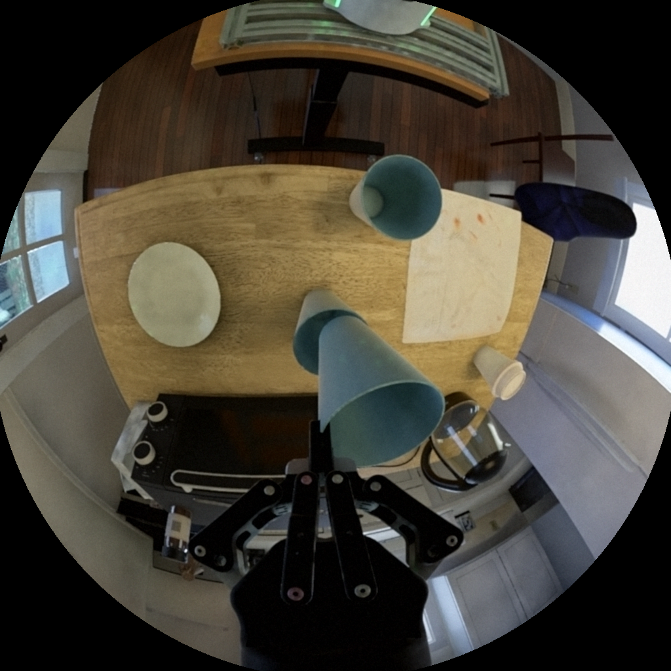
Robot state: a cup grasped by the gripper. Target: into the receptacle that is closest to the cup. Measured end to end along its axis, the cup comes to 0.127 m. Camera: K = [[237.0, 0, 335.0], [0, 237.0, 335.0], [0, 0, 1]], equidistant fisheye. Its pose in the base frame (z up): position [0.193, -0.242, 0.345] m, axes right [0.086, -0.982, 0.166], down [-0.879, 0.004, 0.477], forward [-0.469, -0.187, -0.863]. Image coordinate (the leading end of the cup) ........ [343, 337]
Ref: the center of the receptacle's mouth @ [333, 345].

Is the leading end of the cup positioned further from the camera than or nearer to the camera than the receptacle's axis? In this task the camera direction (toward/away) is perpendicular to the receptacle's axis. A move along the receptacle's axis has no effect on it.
Nearer
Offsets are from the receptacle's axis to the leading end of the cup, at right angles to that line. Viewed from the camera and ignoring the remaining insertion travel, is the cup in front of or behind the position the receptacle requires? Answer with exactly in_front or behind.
in_front
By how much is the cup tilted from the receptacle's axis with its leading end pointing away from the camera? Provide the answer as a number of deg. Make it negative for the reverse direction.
-0.4
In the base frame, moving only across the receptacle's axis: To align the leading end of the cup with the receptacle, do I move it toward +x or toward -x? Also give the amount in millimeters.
-x, 11 mm
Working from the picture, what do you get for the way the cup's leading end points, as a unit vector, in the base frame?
[0.00, 0.02, -1.00]
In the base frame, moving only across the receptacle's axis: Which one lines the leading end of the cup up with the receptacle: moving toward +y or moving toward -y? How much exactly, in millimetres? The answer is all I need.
+y, 10 mm
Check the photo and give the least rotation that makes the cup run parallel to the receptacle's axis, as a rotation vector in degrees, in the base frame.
[-1, 0, 0]
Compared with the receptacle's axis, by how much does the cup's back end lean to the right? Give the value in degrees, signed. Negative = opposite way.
1.3
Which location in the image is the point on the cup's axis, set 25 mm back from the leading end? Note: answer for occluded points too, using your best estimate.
[349, 350]
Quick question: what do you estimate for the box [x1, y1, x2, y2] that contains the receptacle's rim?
[294, 310, 370, 376]
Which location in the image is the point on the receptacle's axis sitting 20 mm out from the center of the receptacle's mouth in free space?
[336, 355]
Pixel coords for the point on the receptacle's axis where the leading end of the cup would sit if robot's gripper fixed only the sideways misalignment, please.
[333, 347]
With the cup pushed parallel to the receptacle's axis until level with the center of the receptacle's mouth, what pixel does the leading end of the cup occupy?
[343, 336]
